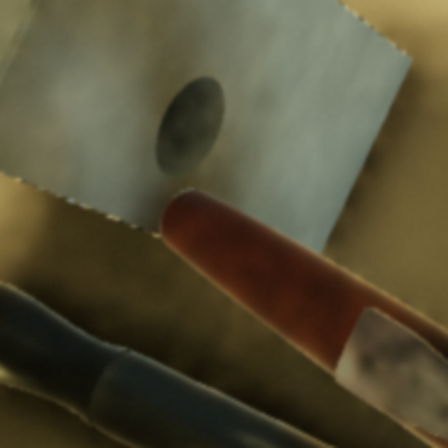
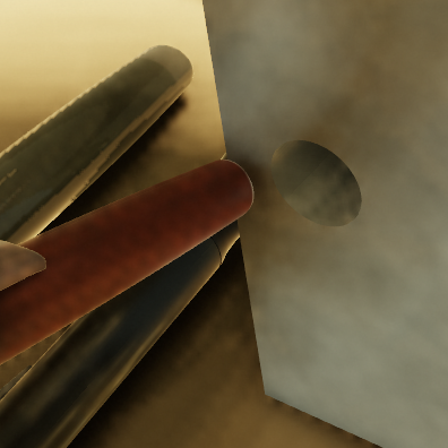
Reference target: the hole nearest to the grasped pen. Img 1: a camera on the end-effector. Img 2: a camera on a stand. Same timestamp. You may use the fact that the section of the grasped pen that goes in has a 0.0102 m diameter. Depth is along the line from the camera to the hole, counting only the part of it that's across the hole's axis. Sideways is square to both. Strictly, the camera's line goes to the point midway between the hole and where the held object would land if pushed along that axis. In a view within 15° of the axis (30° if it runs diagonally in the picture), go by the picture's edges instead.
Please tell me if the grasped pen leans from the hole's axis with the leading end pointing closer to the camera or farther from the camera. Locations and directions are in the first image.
Farther

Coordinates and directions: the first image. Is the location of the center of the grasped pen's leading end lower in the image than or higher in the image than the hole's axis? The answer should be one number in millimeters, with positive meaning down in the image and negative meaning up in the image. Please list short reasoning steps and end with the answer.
Leading end at (183, 216), hole at (190, 127)
Gap along the axis ≈ 3.9 mm
Pushed straight in, it lands at (158, 204)
Its miss has a component of 83.2 px down in the image
Scale that way ≈ 8.33 px/mm
Offset = 83.2 / 8.33 = 10.0 mm
Final answer: 10.0

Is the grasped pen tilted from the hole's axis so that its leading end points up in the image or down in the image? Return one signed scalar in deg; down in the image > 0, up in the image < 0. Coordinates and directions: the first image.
-5

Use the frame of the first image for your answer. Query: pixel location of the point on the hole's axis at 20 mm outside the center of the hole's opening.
(325, 189)

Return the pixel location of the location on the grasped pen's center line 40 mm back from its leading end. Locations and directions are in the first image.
(418, 372)

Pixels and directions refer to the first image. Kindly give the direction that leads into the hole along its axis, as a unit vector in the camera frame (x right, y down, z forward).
[-0.78, -0.35, 0.52]

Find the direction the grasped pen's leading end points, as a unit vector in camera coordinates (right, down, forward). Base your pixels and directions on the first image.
[-0.62, -0.35, 0.70]

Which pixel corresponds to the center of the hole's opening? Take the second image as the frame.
(315, 184)

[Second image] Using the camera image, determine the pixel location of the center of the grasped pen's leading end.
(232, 186)

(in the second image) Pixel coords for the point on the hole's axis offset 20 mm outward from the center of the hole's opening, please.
(224, 280)

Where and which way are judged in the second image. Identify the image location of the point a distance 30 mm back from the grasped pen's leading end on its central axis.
(59, 277)

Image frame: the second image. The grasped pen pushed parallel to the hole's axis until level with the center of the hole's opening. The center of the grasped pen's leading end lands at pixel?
(249, 169)
